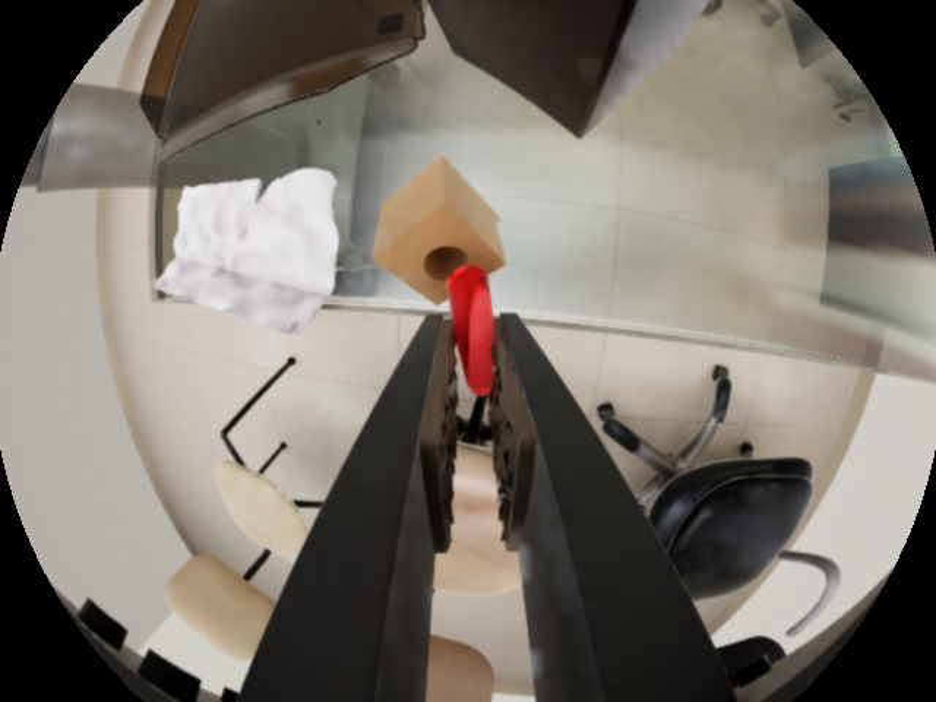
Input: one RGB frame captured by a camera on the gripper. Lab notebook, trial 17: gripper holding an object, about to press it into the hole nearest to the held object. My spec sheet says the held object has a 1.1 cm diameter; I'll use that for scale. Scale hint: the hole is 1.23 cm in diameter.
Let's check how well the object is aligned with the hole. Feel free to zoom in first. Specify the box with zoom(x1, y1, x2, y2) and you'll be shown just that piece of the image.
zoom(320, 170, 580, 430)
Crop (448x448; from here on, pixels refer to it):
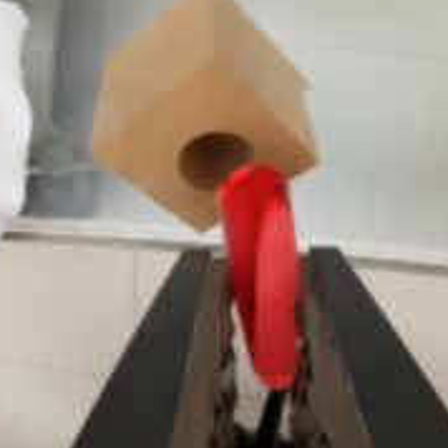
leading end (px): [253, 193]
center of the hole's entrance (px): [217, 163]
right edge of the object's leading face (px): [289, 190]
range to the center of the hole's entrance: 8.9 cm
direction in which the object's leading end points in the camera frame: [-0.09, -0.82, 0.57]
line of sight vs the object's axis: 43°
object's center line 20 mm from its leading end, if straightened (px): [266, 301]
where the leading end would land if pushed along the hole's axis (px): [251, 170]
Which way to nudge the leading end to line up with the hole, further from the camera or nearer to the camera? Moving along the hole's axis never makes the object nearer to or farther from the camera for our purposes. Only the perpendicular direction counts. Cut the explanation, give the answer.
nearer
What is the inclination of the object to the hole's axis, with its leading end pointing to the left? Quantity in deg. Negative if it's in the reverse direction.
1
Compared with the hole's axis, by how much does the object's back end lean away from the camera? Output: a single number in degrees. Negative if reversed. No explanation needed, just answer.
-1
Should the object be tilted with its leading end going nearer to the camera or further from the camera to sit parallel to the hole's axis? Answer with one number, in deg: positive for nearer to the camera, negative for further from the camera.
1
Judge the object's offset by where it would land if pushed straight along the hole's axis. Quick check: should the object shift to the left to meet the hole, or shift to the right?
It should shift to the left.
